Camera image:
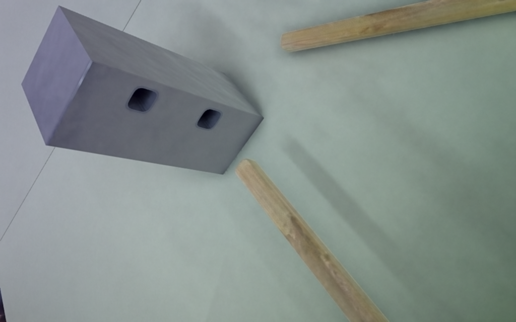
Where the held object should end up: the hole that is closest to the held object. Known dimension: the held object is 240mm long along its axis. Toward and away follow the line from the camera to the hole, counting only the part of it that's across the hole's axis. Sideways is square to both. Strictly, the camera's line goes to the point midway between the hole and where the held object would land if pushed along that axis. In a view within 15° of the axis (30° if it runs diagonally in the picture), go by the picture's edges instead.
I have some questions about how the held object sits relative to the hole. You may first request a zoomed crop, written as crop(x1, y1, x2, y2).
crop(160, 80, 320, 240)
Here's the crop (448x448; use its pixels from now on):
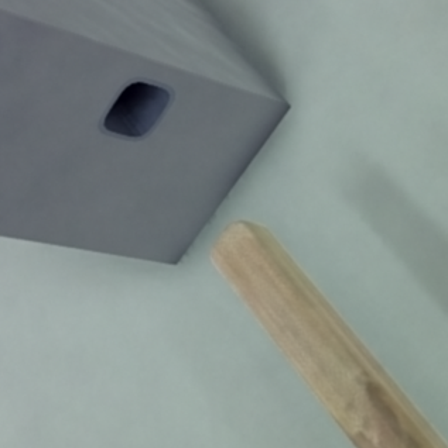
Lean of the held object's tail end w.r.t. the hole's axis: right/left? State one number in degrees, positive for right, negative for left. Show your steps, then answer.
Leading end at (233, 237)
20 mm back along its center line: (319, 343)
If it were straight, that would be at (316, 344)
The difference has a component of 2.9 px right
At about 8.29 px/mm, that's 2.9 / 8.29 = 0.3 mm
Its tail end leans asin(0.3 / 20) = 1° that way, so its leading end points left
So: 1
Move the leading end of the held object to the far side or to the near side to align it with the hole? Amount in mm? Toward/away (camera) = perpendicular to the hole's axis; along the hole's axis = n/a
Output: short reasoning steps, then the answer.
Leading end at (233, 237), hole at (137, 110)
Gap along the axis ≈ 32.0 mm
Pushed straight in, it lands at (123, 92)
Its miss has a component of 22.4 px to the near side
Scale that way ≈ 4.72 px/mm
Offset = 22.4 / 4.72 = 4.7 mm
So: 4.7 mm to the far side
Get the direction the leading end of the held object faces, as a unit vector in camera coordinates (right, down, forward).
[-0.53, -0.64, 0.56]
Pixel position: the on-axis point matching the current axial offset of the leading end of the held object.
(247, 253)
